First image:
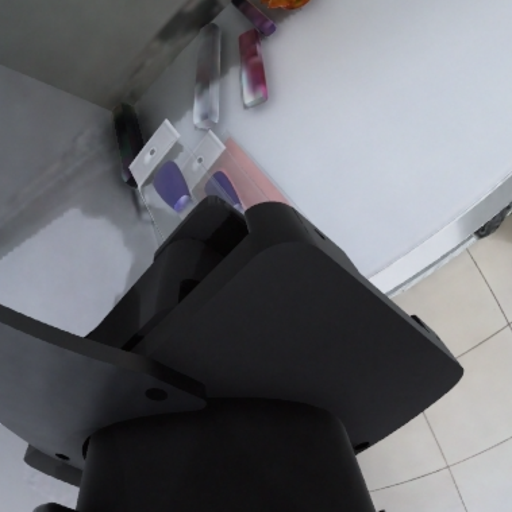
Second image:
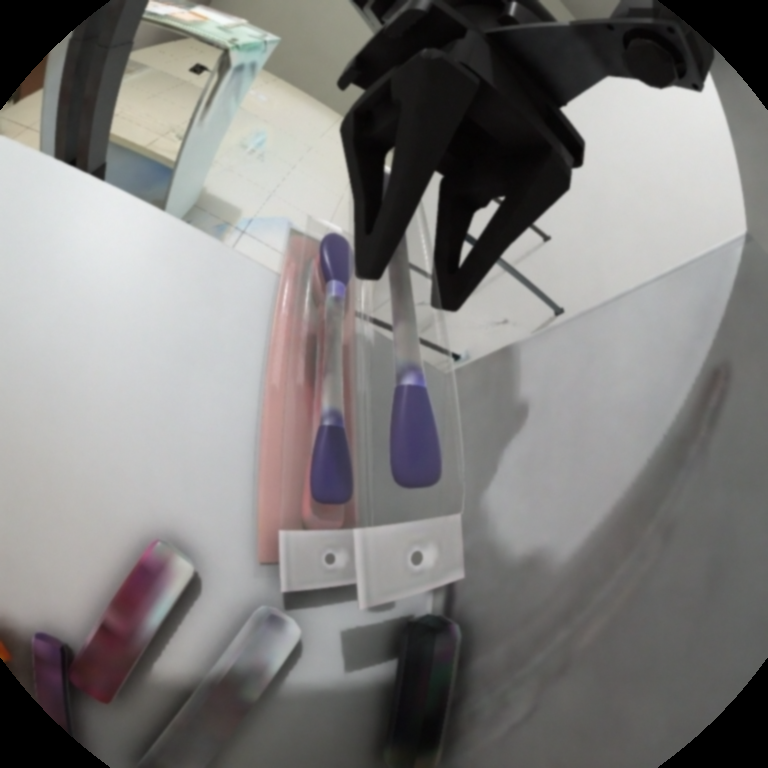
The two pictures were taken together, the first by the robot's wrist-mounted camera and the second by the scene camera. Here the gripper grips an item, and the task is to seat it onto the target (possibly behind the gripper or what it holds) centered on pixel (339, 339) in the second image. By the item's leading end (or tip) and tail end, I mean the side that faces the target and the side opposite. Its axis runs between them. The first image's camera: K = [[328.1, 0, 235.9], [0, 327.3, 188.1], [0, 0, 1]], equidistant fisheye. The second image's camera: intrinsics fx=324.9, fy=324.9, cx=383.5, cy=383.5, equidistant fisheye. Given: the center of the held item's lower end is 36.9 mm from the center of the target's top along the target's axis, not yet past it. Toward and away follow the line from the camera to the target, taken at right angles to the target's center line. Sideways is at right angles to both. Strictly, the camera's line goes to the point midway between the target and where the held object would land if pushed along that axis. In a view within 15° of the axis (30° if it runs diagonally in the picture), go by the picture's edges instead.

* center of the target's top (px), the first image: [265, 257]
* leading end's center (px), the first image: [212, 240]
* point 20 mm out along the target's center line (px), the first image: [245, 255]
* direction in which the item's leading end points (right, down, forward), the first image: [0.56, 0.31, 0.77]
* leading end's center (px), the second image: [395, 323]
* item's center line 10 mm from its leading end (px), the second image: [412, 311]
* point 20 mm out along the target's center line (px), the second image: [364, 319]
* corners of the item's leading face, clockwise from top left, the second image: [347, 159], [413, 192], [461, 577], [356, 608]
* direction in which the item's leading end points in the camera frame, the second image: [-0.57, 0.30, 0.77]
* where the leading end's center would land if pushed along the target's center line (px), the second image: [342, 359]
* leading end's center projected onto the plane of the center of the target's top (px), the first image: [253, 246]
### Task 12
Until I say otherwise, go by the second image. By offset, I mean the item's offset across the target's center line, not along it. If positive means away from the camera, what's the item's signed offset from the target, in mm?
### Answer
-6.2 mm
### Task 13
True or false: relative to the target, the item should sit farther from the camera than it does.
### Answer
True
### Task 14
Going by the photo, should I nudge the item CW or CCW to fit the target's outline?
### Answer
Nudge it 3° CW.
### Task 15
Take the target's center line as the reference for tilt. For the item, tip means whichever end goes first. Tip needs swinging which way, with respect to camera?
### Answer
Toward the camera.
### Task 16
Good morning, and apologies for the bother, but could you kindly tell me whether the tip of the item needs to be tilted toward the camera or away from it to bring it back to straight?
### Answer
Toward
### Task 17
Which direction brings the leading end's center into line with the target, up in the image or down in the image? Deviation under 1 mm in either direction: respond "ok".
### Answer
up
